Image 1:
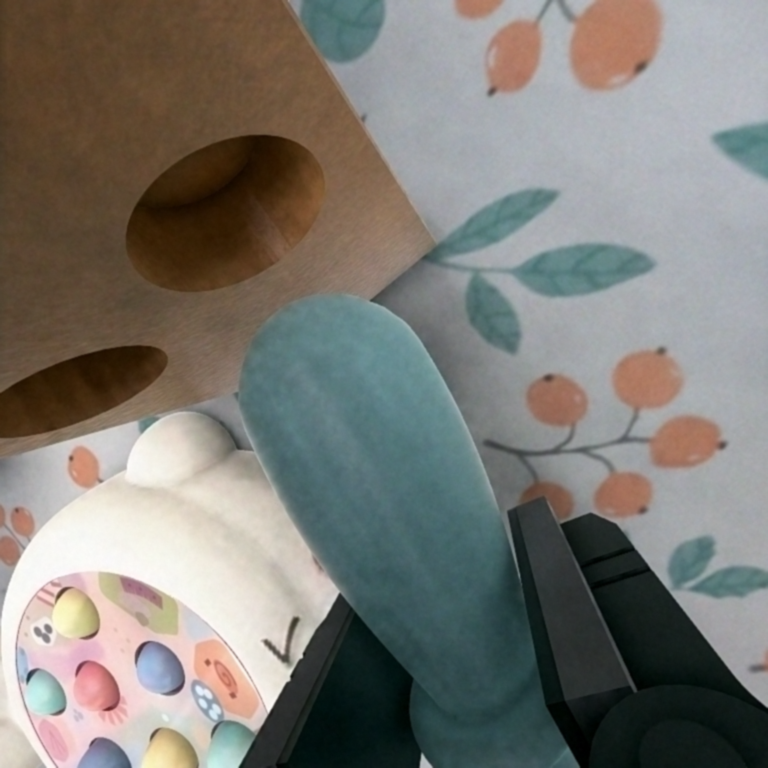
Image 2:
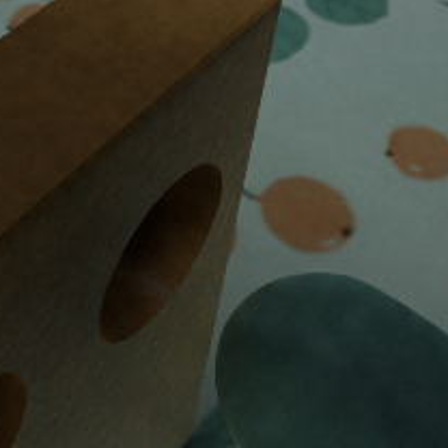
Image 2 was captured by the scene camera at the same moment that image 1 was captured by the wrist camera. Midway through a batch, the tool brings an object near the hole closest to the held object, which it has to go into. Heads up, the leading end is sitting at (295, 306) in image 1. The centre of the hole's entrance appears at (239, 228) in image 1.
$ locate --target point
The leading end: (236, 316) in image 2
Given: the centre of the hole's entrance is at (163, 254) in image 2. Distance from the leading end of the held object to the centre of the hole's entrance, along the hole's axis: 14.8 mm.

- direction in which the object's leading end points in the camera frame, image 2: [-0.70, -0.49, 0.53]
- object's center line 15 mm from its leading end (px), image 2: (316, 376)
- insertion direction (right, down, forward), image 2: [-0.77, -0.47, 0.43]
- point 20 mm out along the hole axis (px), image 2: (270, 325)
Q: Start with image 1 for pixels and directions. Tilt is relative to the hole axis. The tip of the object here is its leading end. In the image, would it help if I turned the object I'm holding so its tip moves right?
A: No
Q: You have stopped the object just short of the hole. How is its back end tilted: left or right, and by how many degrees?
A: Left, 7°
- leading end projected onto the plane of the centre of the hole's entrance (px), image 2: (159, 265)
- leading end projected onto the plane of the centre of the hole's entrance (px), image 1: (244, 234)
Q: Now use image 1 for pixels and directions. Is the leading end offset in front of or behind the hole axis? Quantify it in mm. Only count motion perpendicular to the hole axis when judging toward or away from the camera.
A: 2.1 mm behind
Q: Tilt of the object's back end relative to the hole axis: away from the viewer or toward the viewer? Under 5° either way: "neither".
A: neither
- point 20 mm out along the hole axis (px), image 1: (311, 330)
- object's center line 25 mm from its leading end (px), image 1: (366, 441)
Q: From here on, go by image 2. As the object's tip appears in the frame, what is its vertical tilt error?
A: Tip tilted up
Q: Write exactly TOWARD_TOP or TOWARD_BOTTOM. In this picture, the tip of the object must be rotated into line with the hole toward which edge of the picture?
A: TOWARD_BOTTOM
